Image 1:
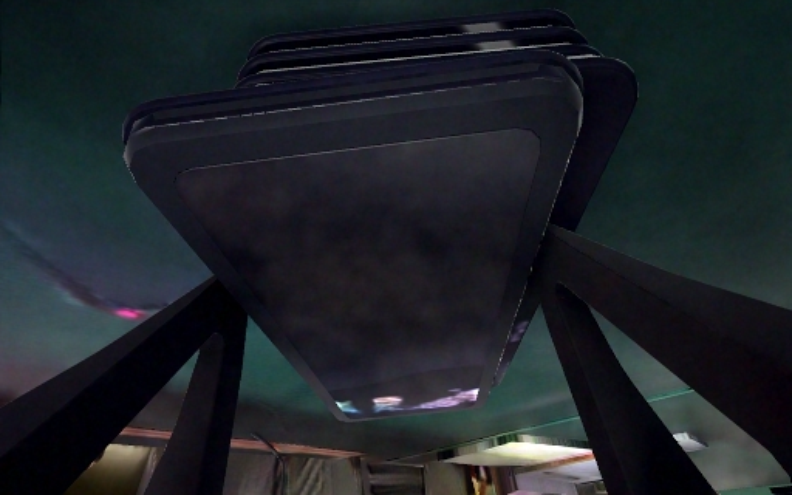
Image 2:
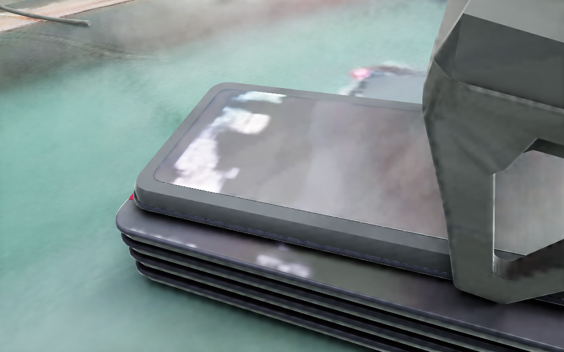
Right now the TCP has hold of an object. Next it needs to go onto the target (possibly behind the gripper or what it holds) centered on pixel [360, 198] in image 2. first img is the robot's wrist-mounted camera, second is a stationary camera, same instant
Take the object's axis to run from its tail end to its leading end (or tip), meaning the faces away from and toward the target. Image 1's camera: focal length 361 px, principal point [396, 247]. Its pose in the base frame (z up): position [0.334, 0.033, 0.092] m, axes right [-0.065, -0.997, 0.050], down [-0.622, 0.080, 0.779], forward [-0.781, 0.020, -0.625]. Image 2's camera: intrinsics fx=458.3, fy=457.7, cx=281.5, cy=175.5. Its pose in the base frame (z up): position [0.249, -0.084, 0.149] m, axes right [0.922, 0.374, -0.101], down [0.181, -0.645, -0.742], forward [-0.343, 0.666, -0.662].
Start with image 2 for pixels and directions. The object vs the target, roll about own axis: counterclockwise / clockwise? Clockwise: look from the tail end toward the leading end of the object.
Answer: Counterclockwise
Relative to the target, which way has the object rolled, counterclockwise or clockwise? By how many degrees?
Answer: 2 degrees counterclockwise
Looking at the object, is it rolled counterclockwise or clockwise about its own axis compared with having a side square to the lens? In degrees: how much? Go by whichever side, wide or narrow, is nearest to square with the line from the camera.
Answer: 10 degrees clockwise
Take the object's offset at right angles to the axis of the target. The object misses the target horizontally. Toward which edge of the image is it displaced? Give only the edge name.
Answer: right
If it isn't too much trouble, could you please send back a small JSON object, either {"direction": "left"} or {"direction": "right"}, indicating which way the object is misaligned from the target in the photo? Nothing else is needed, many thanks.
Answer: {"direction": "right"}
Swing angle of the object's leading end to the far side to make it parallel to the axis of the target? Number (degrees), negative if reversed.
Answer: -1
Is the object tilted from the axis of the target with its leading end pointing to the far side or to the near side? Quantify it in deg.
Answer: 1 degree to the far side
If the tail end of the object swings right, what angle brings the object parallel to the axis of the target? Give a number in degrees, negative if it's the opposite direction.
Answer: 0
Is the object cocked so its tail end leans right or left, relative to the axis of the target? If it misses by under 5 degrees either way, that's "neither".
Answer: neither
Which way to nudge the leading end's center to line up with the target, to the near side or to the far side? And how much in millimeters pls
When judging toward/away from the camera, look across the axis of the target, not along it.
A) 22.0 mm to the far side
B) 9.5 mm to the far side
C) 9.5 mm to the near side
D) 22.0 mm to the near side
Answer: C
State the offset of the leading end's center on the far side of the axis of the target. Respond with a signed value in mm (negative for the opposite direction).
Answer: 9.5
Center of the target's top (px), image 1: [425, 320]
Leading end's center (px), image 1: [395, 325]
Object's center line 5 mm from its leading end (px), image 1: [396, 339]
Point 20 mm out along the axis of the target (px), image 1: [432, 379]
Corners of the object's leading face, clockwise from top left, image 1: [96, 102], [596, 37], [485, 392], [337, 408]
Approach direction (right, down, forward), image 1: [-0.05, -0.78, 0.62]
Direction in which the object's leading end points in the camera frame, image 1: [-0.07, -0.77, 0.63]
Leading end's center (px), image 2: [377, 175]
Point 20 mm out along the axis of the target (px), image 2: [361, 154]
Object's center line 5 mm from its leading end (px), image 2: [378, 164]
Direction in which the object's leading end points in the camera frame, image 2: [0.10, 0.73, 0.68]
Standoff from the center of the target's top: 2.7 mm
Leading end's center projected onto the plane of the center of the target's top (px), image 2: [377, 180]
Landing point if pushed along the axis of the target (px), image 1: [394, 318]
